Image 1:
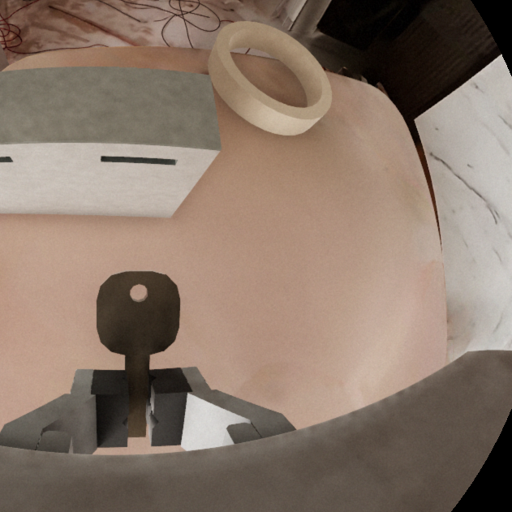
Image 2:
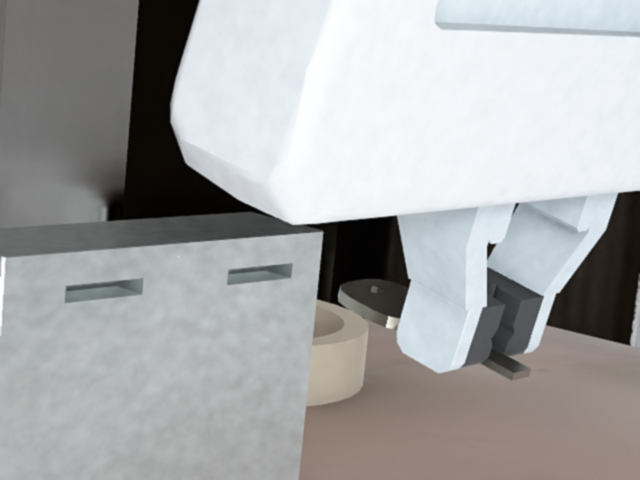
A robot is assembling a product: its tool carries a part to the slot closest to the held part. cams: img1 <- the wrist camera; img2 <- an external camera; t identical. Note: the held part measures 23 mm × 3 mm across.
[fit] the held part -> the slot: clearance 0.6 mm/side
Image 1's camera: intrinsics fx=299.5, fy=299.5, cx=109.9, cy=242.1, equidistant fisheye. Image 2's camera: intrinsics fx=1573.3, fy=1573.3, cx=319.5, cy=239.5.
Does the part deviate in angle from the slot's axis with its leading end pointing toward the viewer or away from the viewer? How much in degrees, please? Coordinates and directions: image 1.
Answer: Toward, 11°

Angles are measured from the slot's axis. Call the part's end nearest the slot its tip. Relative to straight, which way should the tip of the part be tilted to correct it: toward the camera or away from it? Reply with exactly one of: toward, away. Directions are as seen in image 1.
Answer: away

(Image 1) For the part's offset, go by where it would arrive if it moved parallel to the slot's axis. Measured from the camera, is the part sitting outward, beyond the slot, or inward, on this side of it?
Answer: Inward

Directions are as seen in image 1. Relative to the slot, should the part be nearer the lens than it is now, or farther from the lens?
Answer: Farther
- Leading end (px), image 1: (138,270)
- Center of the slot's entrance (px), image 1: (139,160)
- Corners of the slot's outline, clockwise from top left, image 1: (100,155), (178,159), (175,165), (100,161)
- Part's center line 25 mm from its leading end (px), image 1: (137,356)
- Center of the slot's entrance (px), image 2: (260,274)
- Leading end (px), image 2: (355,285)
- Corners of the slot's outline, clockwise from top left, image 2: (228,269), (292,263), (291,278), (226,285)
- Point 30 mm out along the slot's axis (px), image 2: (340,297)
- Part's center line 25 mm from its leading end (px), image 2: (429,325)
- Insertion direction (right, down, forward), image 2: [-0.72, -0.19, 0.67]
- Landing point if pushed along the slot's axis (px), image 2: (261,258)
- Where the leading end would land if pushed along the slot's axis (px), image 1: (139,154)
